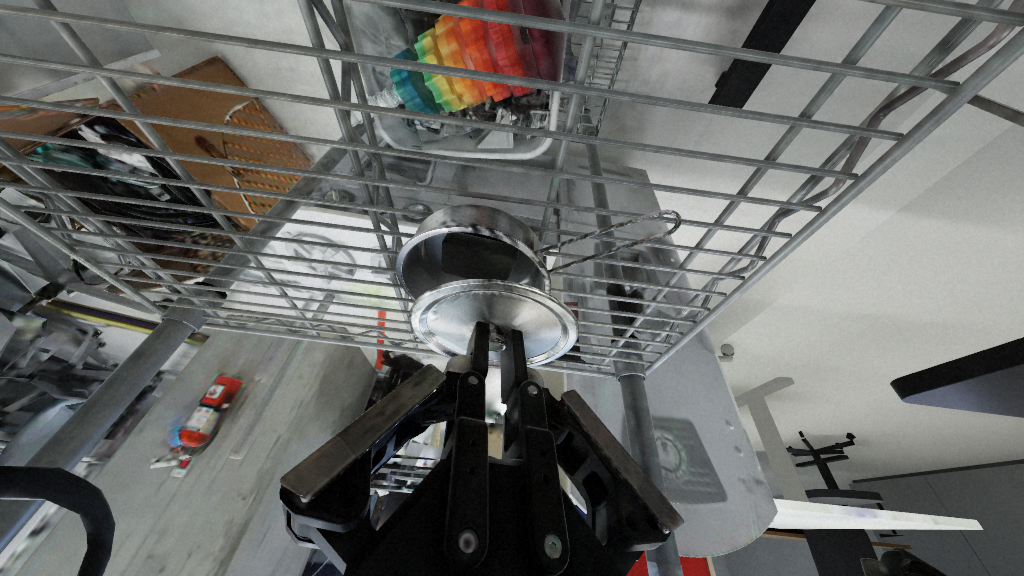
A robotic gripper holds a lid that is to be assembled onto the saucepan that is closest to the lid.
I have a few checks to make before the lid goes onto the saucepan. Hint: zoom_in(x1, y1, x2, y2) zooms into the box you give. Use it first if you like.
zoom_in(360, 70, 740, 450)
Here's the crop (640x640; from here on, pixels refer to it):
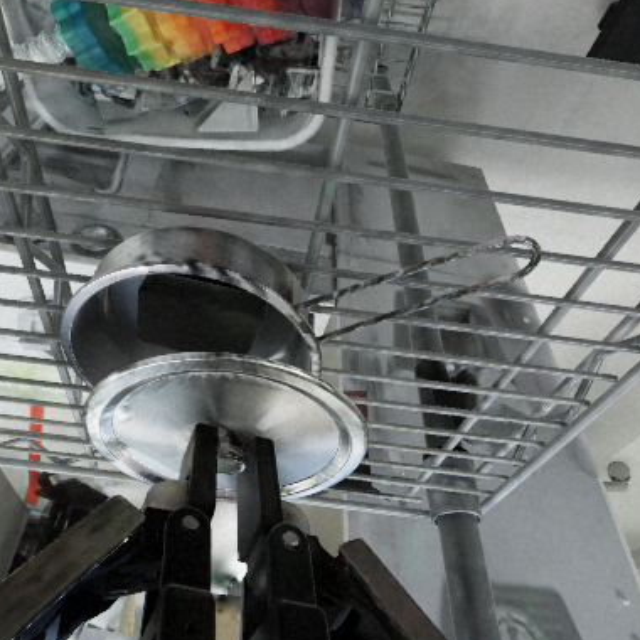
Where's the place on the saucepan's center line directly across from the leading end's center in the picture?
(178, 426)
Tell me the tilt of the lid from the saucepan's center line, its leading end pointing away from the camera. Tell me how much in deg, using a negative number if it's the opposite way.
-0.1
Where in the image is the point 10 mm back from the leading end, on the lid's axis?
(223, 464)
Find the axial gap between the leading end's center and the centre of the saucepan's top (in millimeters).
27.0
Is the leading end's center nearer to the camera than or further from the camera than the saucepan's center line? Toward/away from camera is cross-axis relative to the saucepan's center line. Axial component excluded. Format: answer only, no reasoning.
further
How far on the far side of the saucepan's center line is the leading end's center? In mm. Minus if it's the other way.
4.0
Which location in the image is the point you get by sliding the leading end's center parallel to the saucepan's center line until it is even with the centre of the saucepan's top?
(234, 380)
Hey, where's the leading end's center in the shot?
(226, 439)
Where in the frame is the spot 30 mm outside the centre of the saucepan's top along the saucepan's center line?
(177, 433)
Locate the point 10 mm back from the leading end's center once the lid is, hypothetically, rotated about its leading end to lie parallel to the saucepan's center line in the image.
(222, 464)
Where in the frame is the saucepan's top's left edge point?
(59, 344)
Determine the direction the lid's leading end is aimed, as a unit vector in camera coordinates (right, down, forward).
[0.06, -0.78, 0.62]
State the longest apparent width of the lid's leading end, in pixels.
285
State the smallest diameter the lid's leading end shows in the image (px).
147
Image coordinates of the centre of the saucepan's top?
(191, 366)
